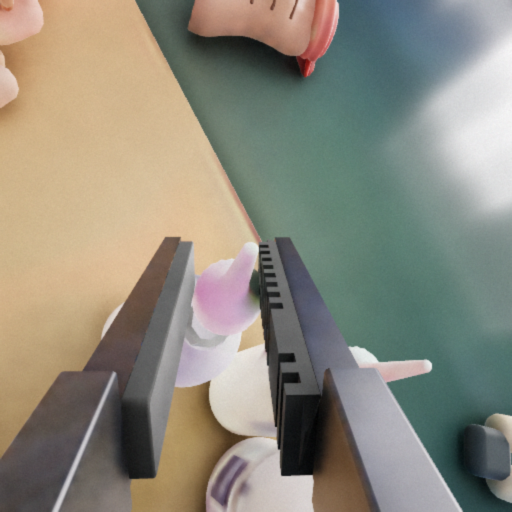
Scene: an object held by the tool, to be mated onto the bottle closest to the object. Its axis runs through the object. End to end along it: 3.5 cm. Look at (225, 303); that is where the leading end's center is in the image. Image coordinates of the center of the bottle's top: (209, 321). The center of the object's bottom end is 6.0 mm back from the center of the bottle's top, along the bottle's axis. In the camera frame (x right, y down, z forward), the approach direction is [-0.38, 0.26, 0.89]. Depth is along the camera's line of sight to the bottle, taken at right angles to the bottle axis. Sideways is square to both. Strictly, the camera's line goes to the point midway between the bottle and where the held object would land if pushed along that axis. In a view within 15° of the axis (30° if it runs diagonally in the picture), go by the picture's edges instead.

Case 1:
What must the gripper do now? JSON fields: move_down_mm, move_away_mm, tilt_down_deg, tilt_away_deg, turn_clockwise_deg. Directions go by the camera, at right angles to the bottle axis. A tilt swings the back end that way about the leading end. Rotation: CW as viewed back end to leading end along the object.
{"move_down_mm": 2.4, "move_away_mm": -3.7, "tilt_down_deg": 11, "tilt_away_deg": 8, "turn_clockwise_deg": 0}
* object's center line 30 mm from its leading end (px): (244, 258)
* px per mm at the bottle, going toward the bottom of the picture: 3.9
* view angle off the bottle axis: 17.6°
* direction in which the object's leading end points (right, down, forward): [-0.18, 0.38, 0.91]
